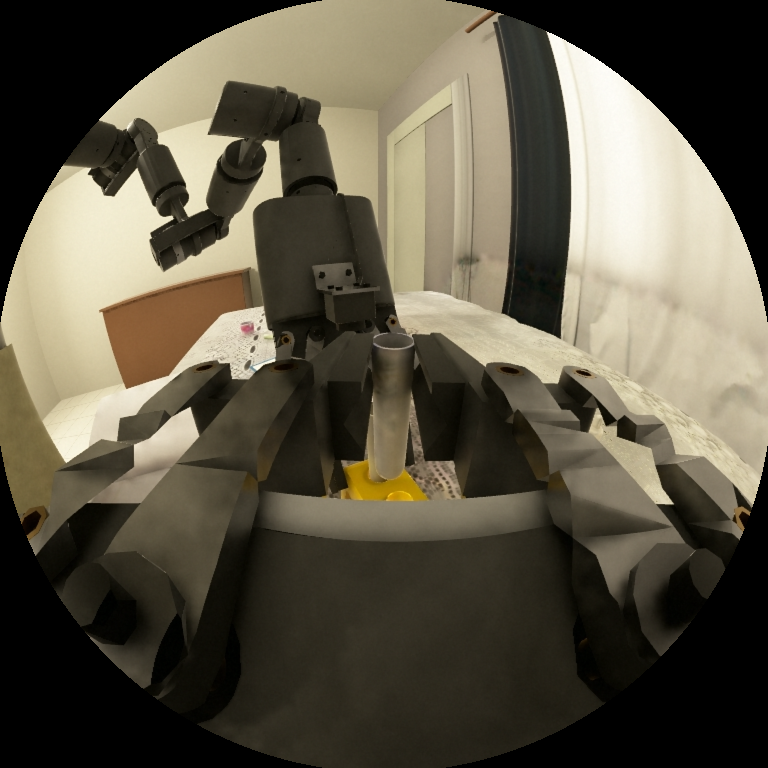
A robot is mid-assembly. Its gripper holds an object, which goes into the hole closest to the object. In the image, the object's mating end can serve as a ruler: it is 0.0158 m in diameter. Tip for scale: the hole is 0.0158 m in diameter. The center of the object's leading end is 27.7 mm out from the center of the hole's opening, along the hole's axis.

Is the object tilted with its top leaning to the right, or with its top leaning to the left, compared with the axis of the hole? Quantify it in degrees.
Right, 1 degree

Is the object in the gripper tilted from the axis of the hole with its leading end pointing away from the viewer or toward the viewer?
Away

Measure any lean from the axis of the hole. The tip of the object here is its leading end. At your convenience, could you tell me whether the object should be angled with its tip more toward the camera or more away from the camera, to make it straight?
Toward

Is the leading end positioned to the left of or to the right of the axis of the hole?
Left

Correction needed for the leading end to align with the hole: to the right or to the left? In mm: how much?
Right, 7 mm

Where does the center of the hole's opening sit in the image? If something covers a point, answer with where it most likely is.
[399, 501]

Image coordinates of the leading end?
[389, 471]

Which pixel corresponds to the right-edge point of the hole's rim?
[412, 501]

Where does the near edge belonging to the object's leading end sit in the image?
[389, 481]

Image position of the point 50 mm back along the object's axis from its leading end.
[392, 396]

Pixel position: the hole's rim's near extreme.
[399, 512]

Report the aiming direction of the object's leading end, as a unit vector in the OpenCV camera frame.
[-0.01, 0.85, 0.53]

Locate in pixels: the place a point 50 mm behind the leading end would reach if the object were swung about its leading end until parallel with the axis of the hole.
[390, 393]

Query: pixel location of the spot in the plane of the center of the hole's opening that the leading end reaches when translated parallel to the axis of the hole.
[389, 501]
